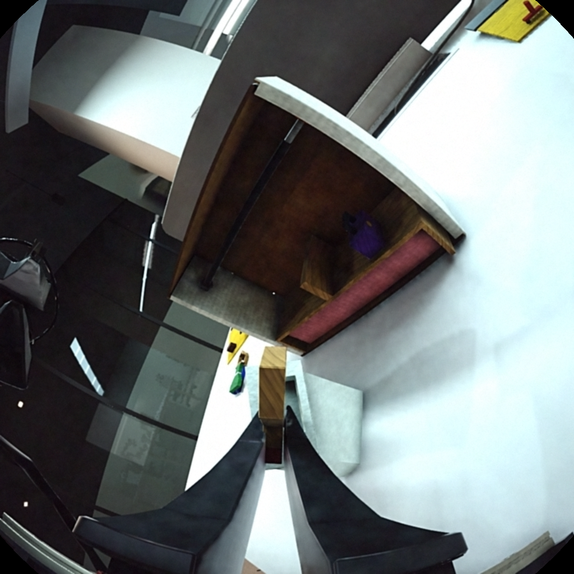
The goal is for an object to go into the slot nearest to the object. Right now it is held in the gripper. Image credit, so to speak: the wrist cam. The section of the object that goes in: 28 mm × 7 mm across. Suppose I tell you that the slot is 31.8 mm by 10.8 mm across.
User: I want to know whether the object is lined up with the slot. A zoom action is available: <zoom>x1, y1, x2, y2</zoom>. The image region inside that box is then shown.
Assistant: <zoom>190, 330, 350, 490</zoom>
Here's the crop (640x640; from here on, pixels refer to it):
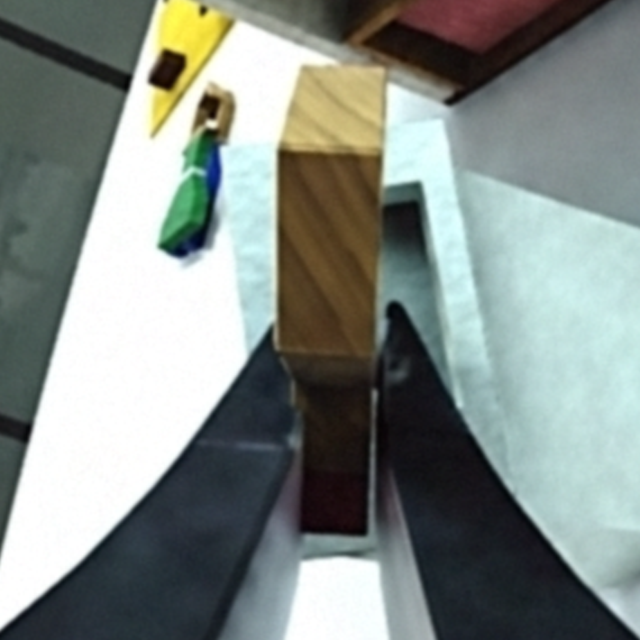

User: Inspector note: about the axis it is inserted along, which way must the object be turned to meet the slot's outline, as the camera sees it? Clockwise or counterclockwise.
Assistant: counterclockwise

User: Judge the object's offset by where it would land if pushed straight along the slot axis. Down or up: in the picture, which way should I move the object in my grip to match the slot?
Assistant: up

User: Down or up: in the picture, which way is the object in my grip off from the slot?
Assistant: down

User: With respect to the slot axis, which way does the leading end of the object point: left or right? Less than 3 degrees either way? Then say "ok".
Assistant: ok

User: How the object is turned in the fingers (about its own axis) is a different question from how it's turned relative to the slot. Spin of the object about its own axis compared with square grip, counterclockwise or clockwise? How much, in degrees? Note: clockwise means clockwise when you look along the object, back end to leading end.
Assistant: 1 degree clockwise

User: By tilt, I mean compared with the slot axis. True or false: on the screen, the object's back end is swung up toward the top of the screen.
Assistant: True

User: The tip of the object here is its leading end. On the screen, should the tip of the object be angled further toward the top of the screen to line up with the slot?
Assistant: Yes

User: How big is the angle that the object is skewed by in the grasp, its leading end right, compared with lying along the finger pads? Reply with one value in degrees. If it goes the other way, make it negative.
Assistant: 0

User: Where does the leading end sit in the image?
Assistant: (346, 328)

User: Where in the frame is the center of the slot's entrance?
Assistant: (402, 298)

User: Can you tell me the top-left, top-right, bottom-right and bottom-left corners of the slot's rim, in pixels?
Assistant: (343, 191), (422, 179), (464, 406), (381, 420)

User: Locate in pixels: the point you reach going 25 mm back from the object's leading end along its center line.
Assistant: (342, 281)

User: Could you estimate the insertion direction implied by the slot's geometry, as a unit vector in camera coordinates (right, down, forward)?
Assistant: [-0.02, 0.55, 0.84]

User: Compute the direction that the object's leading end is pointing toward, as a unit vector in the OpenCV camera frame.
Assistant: [-0.02, 0.62, 0.79]

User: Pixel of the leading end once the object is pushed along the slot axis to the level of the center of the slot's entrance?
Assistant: (348, 338)

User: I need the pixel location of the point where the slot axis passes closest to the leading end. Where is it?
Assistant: (405, 283)
